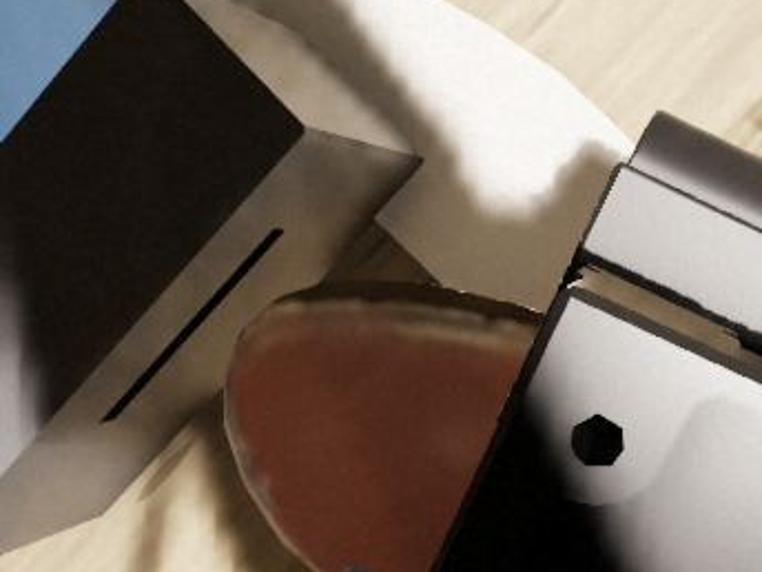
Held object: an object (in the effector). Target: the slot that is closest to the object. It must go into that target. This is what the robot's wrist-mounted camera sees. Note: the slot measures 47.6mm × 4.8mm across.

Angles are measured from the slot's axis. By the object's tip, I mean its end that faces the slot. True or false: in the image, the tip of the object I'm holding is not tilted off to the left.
False
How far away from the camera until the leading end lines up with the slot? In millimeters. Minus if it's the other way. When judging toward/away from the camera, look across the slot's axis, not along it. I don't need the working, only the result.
26.2
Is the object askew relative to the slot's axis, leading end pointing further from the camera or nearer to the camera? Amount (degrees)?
further, 8 degrees
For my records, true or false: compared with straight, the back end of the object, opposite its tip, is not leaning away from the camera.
True
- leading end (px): [236, 347]
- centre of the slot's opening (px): [190, 327]
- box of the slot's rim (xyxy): [97, 228, 286, 423]
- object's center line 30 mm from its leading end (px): [409, 448]
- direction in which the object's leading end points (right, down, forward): [-0.87, -0.49, 0.13]
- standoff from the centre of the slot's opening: 15.1 mm
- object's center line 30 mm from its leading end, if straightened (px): [375, 495]
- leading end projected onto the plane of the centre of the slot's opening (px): [168, 274]
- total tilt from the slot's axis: 17 degrees
